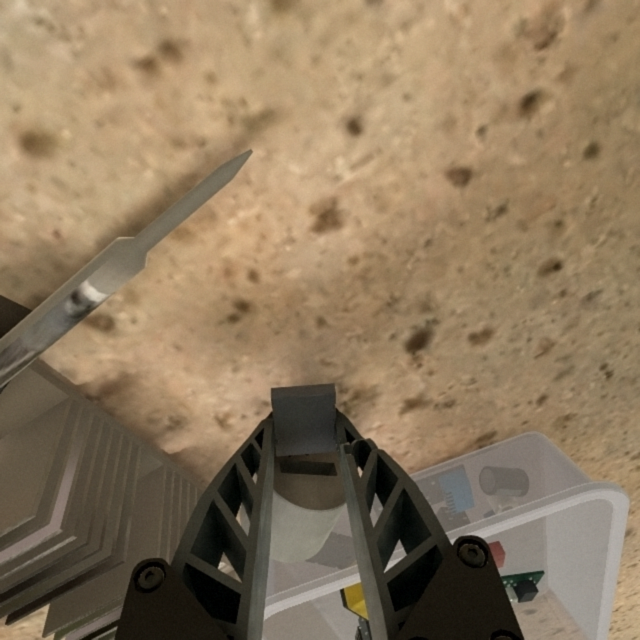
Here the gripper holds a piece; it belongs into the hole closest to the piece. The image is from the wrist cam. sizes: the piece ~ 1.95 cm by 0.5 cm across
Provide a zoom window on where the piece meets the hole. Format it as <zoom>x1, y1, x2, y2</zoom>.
<zoom>230, 340, 400, 510</zoom>
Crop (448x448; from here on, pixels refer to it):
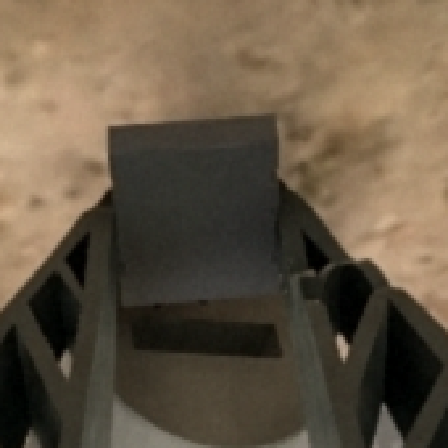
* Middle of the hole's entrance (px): [207, 336]
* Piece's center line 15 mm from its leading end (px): [196, 217]
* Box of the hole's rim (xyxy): [128, 313, 284, 359]
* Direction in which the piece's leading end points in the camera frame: [0.02, 0.84, 0.54]
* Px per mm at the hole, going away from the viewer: 5.8
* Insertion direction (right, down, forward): [-0.32, 0.81, 0.49]
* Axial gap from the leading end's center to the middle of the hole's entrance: 3.2 mm
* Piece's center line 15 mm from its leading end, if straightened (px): [238, 219]
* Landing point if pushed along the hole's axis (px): [192, 319]
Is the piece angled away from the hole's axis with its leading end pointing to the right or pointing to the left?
Right
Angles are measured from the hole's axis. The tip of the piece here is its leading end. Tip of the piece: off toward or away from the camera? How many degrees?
Away, 8.0°
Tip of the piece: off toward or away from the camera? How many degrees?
Away, 8.0°
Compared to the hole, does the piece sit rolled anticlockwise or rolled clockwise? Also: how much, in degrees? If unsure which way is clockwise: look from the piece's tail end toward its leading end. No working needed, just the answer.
Clockwise, 6.3°
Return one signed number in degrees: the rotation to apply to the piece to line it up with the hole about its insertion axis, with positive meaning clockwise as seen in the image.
-6.3
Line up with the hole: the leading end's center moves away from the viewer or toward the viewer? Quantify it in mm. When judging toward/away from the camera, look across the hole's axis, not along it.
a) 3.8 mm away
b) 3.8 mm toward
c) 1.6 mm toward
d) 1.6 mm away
c
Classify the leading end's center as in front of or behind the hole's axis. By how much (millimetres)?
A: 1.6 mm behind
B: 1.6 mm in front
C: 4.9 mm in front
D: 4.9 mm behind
A
